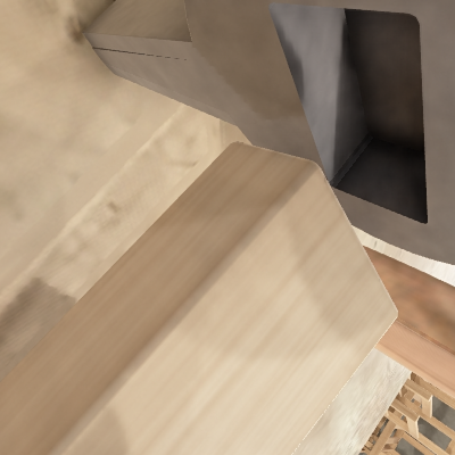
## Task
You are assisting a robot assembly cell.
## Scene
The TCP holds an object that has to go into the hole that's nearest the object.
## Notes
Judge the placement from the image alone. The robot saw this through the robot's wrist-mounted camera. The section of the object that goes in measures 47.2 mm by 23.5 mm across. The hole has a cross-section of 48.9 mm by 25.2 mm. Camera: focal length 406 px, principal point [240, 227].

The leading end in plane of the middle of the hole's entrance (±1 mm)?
No
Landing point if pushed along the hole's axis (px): [365, 175]
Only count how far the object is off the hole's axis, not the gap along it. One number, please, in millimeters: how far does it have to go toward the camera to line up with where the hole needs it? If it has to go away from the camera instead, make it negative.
+12.4 mm
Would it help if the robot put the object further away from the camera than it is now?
No
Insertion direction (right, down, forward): [0.62, -0.76, 0.21]
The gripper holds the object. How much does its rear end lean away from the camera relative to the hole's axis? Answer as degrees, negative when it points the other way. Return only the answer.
1
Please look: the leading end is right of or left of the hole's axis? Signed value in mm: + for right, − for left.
6.3
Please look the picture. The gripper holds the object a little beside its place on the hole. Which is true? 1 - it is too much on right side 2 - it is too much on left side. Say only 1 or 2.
1
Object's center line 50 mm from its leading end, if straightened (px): [163, 443]
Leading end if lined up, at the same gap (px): [310, 193]
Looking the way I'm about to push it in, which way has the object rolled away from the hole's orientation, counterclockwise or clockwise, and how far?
Counterclockwise, 13°.
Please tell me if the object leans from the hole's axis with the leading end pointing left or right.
Right
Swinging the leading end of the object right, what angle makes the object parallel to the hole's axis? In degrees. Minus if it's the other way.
-3
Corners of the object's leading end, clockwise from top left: [233, 137], [319, 158], [402, 314], [325, 271]
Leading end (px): [323, 231]
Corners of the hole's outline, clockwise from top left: [266, 2], [419, 14], [427, 225], [330, 186]
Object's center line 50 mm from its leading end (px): [151, 431]
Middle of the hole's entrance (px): [359, 130]
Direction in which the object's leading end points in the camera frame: [0.66, -0.73, 0.19]
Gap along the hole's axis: 15.7 mm
